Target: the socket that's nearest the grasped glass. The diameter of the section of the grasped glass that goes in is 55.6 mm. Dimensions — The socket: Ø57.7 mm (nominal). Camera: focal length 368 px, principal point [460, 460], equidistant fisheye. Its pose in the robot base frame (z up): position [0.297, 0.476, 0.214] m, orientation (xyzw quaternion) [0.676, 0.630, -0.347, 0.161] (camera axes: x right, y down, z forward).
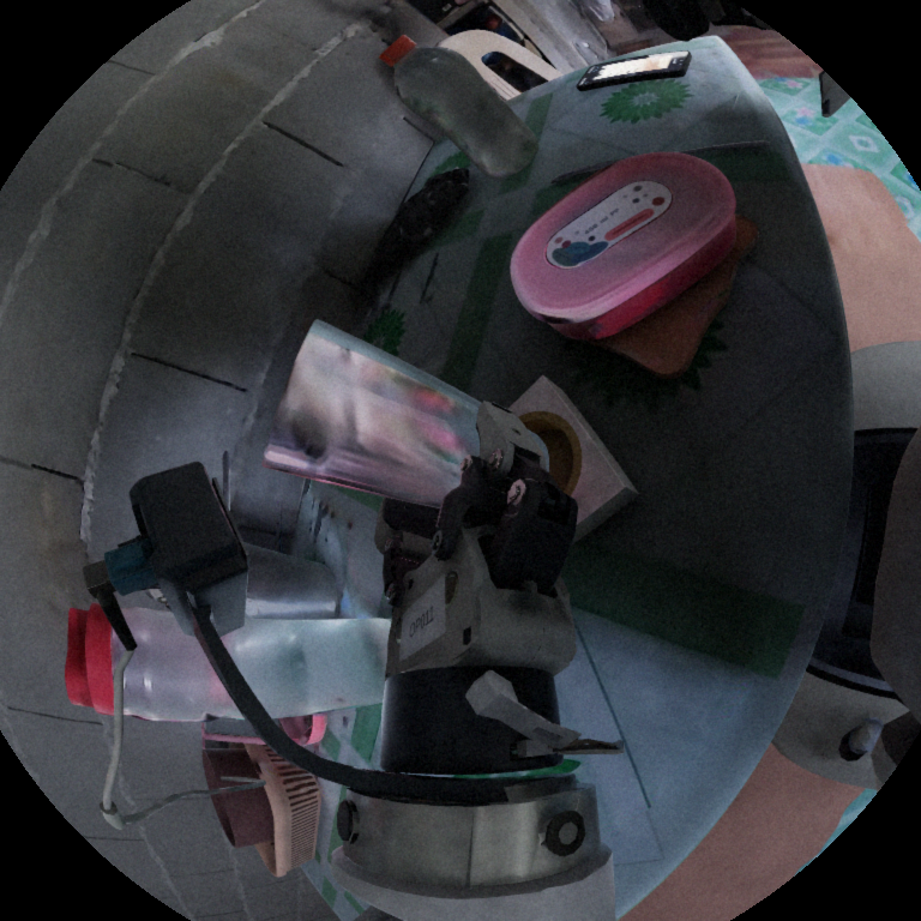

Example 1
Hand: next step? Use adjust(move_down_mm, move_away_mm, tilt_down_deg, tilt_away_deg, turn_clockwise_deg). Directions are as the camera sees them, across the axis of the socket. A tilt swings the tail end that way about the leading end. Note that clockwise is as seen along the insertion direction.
adjust(-9.1, 3.8, 1, -18, 0)

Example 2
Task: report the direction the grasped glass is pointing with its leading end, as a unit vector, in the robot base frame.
[0.14, 0.27, -0.95]

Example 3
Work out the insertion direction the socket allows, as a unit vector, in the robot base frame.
[0.00, 0.00, -1.00]

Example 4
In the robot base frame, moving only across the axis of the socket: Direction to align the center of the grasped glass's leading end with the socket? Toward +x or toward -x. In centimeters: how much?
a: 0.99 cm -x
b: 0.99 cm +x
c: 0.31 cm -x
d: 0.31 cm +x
a

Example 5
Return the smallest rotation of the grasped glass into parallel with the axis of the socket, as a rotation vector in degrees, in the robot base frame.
[-16, 8, 0]
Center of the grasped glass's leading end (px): [519, 476]
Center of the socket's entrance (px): [530, 464]
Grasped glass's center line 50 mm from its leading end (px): [444, 449]
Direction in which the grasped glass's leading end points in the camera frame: [0.84, 0.30, 0.46]
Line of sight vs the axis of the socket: 35 degrees
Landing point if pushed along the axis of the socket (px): [530, 480]
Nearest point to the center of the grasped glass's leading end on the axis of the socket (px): [519, 460]
